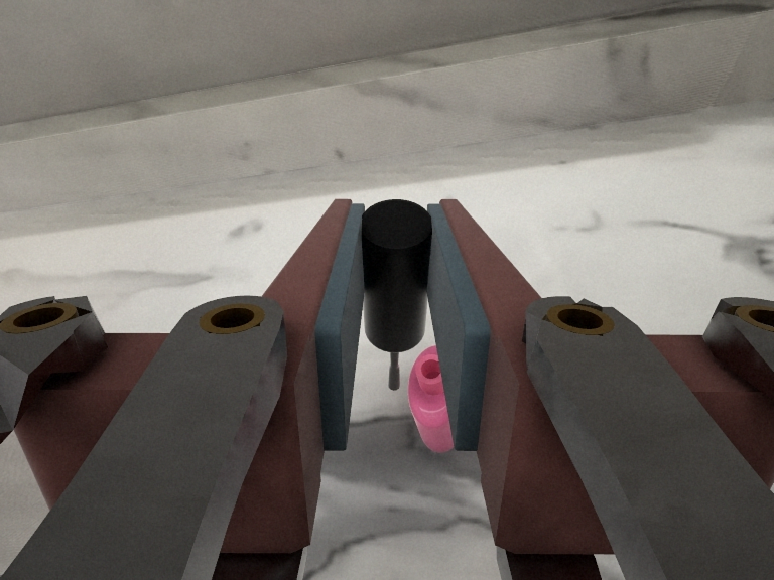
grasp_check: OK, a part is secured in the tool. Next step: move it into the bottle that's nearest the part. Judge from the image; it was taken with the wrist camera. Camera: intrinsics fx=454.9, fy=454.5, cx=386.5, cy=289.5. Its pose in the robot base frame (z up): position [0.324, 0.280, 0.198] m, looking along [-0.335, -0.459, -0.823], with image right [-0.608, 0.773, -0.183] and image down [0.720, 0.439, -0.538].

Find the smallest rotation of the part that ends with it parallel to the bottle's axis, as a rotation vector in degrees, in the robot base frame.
[4, 11, 0]
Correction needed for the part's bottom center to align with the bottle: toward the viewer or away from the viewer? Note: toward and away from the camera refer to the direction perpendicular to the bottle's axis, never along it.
Away
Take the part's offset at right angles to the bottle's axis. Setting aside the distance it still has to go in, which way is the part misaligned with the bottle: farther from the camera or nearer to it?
Nearer
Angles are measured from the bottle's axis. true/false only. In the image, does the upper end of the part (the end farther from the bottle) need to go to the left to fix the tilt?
true
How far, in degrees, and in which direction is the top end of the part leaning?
12° to the right
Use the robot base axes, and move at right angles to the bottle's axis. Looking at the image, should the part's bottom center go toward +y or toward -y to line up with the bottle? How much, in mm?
4 mm +y
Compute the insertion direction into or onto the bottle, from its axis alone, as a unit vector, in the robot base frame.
[0.00, 0.00, -1.00]
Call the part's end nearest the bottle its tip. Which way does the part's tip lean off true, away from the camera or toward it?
Toward
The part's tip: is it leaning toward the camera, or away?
toward
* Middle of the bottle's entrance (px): (431, 369)
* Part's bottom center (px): (394, 385)
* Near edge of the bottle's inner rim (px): (434, 378)
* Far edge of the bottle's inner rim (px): (427, 360)
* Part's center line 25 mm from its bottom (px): (394, 344)
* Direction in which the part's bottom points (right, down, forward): [0.01, 0.63, 0.77]
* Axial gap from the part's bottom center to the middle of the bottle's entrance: 8 mm
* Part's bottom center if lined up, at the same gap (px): (428, 359)
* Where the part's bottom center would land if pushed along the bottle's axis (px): (398, 393)
